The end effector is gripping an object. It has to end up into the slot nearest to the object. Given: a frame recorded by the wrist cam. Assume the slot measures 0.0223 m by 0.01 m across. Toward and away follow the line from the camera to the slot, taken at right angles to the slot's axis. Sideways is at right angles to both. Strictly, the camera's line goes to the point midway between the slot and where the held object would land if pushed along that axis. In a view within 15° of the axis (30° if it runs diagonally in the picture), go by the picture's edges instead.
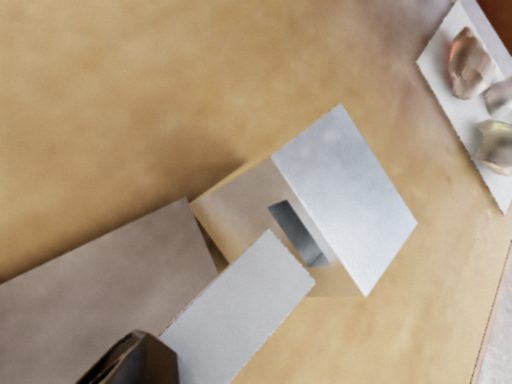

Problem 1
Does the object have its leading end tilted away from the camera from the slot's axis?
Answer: No

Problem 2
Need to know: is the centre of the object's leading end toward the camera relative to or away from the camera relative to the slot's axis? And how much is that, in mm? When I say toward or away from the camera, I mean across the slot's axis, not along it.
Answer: Away, 4 mm

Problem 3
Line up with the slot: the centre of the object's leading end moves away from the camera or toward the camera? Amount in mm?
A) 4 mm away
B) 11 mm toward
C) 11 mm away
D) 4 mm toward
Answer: D

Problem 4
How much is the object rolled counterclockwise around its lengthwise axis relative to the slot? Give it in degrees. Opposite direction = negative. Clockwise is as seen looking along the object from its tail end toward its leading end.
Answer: +12.9

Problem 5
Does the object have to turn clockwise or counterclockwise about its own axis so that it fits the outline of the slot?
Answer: Clockwise

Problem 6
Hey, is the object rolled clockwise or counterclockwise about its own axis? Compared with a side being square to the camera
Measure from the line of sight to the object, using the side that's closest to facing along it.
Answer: Clockwise
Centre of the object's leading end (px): (288, 256)
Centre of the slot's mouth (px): (298, 235)
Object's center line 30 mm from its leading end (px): (211, 335)
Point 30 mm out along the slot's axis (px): (225, 308)
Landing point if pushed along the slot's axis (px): (297, 246)
